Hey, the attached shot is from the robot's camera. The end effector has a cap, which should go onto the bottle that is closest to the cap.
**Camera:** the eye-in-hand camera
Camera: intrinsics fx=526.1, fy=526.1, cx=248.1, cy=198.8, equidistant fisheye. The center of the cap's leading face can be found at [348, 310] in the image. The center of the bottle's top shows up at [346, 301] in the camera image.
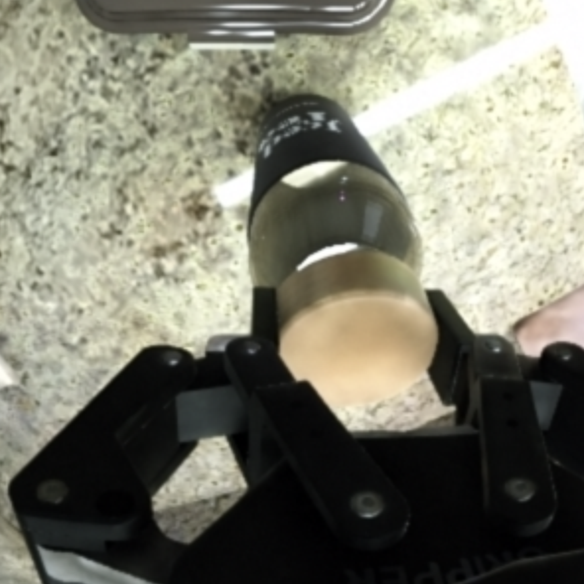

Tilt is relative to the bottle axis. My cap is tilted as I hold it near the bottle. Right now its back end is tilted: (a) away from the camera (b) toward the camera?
a

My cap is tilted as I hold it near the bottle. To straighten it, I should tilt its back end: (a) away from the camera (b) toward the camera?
b
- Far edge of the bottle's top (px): [357, 349]
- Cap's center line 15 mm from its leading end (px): [354, 343]
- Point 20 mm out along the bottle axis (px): [354, 336]
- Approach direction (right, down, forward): [0.04, -0.35, 0.94]
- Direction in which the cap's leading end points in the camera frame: [0.03, -0.49, 0.87]
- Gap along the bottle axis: 4.9 mm
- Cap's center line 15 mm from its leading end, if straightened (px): [354, 337]
